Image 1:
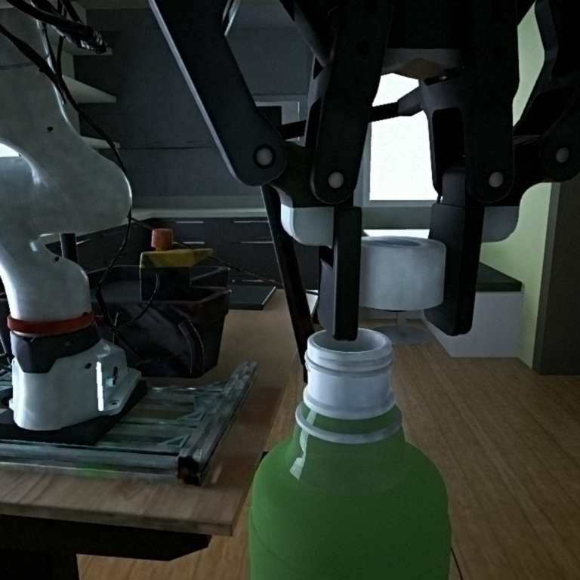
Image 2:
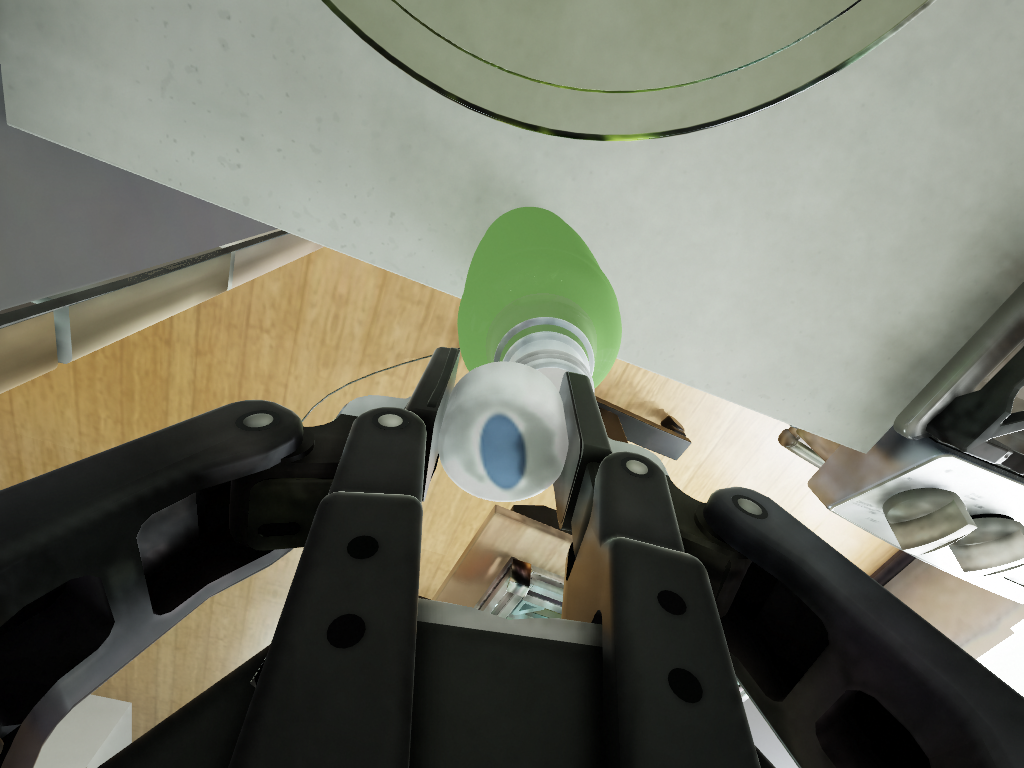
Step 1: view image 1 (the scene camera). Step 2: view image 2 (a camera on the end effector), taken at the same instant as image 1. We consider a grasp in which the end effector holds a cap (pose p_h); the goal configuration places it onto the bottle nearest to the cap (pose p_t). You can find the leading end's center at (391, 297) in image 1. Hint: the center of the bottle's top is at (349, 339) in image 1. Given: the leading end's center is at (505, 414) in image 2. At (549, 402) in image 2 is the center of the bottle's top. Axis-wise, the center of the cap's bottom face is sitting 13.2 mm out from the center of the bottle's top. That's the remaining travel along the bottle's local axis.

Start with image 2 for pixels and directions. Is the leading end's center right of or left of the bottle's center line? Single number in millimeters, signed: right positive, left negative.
-12.0

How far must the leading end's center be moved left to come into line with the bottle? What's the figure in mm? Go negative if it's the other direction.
-12.0

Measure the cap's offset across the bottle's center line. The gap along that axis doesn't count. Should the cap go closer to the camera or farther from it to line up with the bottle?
Farther

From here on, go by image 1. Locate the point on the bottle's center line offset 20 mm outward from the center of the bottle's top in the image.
(350, 275)

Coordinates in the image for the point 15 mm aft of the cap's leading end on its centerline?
(394, 248)

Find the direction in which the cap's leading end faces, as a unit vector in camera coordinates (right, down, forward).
[0.00, 0.97, 0.23]

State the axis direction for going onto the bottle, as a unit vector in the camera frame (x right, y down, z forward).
[0.01, 0.97, 0.22]

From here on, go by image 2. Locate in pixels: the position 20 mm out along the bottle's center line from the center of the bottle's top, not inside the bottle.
(554, 442)

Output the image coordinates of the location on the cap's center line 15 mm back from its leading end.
(503, 448)

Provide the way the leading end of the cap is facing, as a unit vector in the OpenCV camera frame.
[0.02, -0.44, 0.90]

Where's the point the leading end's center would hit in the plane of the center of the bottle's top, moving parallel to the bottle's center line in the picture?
(506, 390)

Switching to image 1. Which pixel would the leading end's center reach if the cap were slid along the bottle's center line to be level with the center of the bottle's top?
(390, 338)

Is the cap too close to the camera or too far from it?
Too far

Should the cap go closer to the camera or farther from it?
Closer

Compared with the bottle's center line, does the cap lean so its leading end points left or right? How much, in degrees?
left, 1°

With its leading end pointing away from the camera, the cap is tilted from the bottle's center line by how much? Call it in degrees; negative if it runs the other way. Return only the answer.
+1
